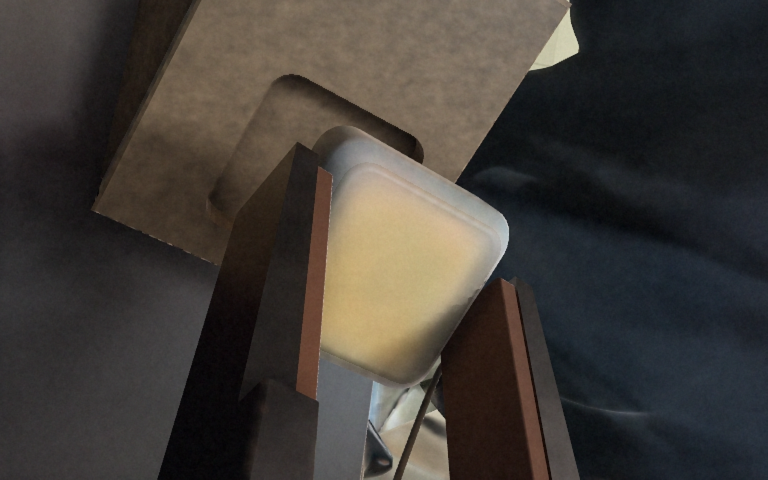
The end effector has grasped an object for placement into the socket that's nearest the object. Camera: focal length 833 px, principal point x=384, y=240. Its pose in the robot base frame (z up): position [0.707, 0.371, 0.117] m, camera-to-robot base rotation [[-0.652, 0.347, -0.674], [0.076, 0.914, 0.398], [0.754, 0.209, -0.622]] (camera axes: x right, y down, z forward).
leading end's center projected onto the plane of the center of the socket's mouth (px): x=340, y=173

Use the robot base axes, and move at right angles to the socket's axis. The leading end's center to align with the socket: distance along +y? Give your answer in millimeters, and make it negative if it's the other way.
1.0

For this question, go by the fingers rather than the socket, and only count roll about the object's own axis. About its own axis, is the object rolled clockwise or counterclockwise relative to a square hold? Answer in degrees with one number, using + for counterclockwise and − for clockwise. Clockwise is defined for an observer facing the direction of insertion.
3

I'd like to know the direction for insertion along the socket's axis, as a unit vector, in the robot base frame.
[-0.64, -0.05, -0.76]

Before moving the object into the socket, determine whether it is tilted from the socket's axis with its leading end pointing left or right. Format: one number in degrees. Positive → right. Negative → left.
-8

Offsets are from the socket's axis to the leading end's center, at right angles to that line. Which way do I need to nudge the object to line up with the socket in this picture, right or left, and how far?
Left, 5.3 mm

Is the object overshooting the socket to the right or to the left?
right
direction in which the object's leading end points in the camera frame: [-0.27, -0.31, 0.91]
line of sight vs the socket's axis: 22 degrees
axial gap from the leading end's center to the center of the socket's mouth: 35.9 mm
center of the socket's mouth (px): x=315, y=181

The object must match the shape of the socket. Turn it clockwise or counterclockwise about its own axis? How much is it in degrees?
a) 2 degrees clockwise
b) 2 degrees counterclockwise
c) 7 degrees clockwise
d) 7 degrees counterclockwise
b

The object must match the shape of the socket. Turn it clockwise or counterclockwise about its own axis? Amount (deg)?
2 degrees counterclockwise
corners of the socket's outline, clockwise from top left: x=281, y=63, x=433, y=147, x=346, y=284, x=196, y=215
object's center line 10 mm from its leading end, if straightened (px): x=374, y=279
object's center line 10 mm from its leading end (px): x=381, y=271

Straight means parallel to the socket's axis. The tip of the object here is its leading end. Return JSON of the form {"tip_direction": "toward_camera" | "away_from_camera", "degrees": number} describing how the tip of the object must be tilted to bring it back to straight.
{"tip_direction": "toward_camera", "degrees": 5}

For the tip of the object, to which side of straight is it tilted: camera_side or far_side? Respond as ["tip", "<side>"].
["tip", "far_side"]
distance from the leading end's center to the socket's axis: 5.3 mm
